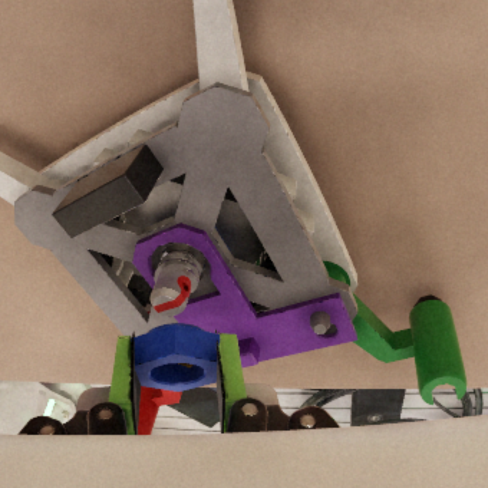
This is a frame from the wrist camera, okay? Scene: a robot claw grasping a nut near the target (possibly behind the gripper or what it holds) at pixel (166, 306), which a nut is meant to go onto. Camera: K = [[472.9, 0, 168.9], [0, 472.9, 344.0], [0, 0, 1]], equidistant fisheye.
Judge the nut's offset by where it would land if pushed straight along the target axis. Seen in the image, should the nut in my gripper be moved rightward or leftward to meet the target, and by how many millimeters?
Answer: Leftward, 8 mm

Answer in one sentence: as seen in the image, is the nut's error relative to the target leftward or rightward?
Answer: Its error is rightward.

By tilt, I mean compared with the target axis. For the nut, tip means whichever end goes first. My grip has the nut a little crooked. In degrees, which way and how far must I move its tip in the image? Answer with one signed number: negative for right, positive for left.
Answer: -18.0°

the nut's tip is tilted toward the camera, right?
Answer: yes

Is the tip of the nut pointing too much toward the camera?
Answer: Yes

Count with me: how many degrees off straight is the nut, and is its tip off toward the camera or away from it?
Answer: 12.2 degrees, toward the camera.
